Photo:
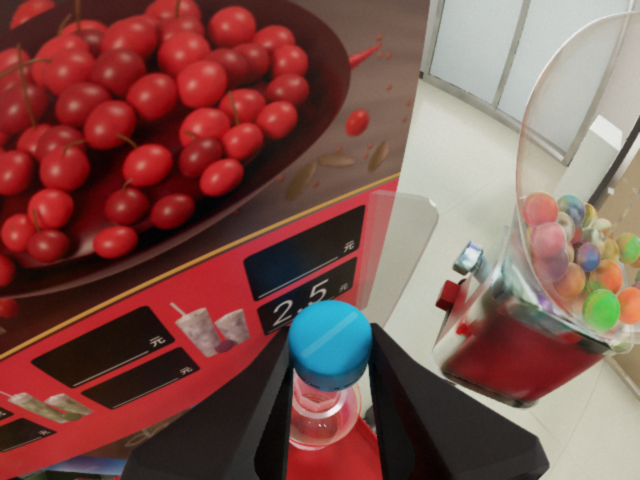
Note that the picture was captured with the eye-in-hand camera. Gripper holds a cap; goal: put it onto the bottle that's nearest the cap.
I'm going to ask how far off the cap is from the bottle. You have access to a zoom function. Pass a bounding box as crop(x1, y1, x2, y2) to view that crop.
crop(270, 280, 410, 420)
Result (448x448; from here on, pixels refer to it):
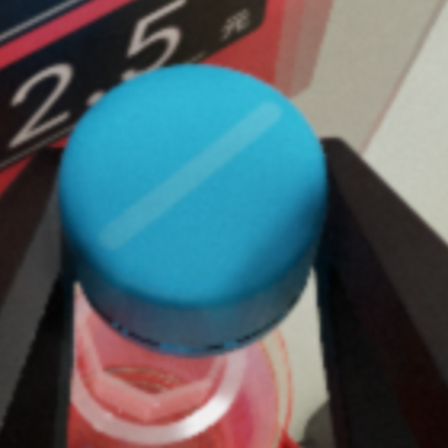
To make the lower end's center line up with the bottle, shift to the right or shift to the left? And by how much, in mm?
2.8 mm left
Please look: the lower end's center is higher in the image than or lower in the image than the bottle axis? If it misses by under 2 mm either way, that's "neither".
higher
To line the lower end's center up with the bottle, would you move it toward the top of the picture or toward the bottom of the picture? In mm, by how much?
2.9 mm down
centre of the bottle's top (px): (157, 327)
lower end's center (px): (192, 243)
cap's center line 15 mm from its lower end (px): (193, 194)
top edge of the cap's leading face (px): (191, 137)
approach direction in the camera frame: [-0.05, 0.65, 0.76]
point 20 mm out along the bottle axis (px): (165, 291)
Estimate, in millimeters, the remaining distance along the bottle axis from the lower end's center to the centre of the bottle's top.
Unclear when looking along the axis: about 24 to 40 mm. A side view would settle it.
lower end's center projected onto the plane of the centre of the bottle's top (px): (175, 309)
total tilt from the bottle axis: 5°
